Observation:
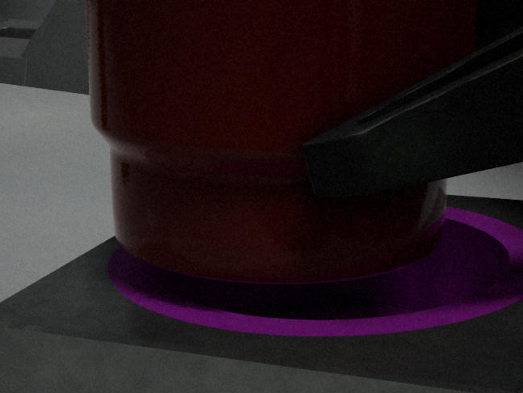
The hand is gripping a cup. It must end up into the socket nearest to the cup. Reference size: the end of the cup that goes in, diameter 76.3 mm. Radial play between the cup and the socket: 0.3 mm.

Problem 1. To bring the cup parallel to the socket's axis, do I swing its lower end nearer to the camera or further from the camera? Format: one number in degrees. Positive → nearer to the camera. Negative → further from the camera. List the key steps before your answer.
If it were straight, the cup would be seen about 73° from end-on
It's seen about 74° from end-on
Its rear end leans 74 - 73 = 1° further from the camera, so its lower end points nearer to the camera
So: -1

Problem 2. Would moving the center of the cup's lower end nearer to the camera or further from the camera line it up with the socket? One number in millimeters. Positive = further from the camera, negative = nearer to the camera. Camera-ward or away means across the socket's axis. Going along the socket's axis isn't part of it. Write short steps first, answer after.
Lower end at (277, 234), socket at (325, 255)
Gap along the axis ≈ 5.7 mm
Pushed straight in, it lands at (278, 260)
Its miss has a component of 4.1 px nearer to the camera
Scale that way ≈ 1.46 px/mm
Offset = 4.1 / 1.46 = 2.8 mm
So: +2.8

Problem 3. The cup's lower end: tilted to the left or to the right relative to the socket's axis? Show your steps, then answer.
Lower end at (277, 234)
30 mm back along its center line: (278, 93)
If it were straight, that would be at (273, 94)
The difference has a component of 5.2 px to the right
At about 4.9 px/mm, that's 5.2 / 4.9 = 1.1 mm
Its rear end leans asin(1.1 / 30) = 2° that way, so its lower end points to the left
So: Left

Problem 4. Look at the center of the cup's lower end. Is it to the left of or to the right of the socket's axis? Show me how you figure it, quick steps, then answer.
Lower end at (277, 234), socket at (325, 255)
Gap along the axis ≈ 5.7 mm
Pushed straight in, it lands at (278, 260)
Its miss has a component of 47.4 px to the left
Scale that way ≈ 4.69 px/mm
Offset = 47.4 / 4.69 = 10.1 mm
So: Left

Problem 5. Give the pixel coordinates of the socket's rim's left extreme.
(146, 258)

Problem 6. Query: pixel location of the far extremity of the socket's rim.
(321, 206)

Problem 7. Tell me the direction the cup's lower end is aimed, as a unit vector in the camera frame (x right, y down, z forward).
[0.01, 0.96, 0.28]

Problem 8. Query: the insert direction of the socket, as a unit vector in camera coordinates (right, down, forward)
[0.04, 0.96, 0.29]

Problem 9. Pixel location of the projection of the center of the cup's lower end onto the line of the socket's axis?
(325, 229)

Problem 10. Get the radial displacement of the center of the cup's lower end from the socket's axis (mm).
10.5 mm
